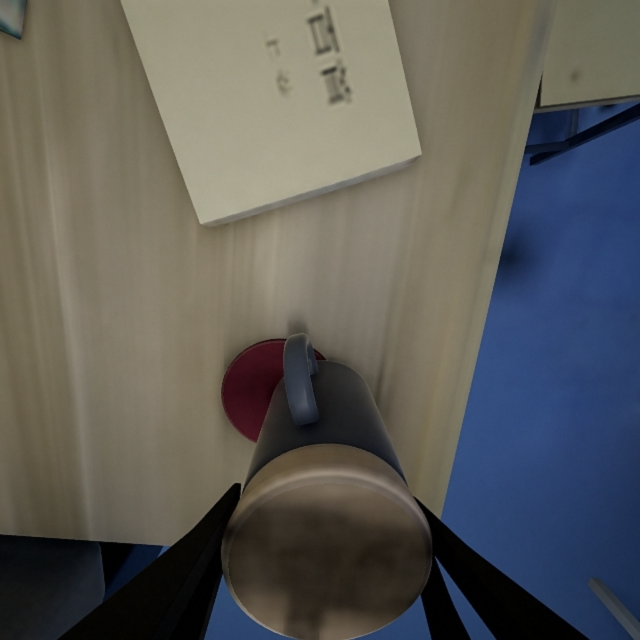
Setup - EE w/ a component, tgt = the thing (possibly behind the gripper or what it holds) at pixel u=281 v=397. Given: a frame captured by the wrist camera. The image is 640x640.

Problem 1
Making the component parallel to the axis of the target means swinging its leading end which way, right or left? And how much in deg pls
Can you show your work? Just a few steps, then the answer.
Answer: Leading end at (322, 408)
50 mm back along its center line: (324, 455)
If it were straight, that would be at (324, 455)
The difference has a component of 0.1 px right
At about 1.7 px/mm, that's 0.1 / 1.7 = 0.1 mm
Its tail end leans asin(0.1 / 50) = 0° that way
Final answer: 0 degrees
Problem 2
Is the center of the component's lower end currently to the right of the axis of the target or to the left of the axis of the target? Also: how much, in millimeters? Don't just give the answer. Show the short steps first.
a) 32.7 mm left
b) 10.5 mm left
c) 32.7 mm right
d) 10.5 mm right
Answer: Leading end at (322, 408), target at (281, 397)
Gap along the axis ≈ 1.8 mm
Pushed straight on, it lands at (322, 407)
Its miss has a component of 41.8 px right
Scale that way ≈ 1.28 px/mm
Offset = 41.8 / 1.28 = 32.7 mm
Final answer: c
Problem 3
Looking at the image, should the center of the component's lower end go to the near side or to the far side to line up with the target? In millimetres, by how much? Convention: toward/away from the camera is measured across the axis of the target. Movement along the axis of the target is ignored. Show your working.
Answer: Leading end at (322, 408), target at (281, 397)
Gap along the axis ≈ 1.8 mm
Pushed straight on, it lands at (322, 407)
Its miss has a component of 5.8 px to the far side
Scale that way ≈ 1.16 px/mm
Offset = 5.8 / 1.16 = 5.0 mm
Final answer: 5.0 mm to the near side
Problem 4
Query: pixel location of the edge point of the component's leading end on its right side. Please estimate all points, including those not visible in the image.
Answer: (373, 413)
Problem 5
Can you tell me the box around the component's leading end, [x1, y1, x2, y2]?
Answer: [271, 359, 372, 453]
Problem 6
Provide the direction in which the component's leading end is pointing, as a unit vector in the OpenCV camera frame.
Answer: [-0.02, -0.21, 0.98]
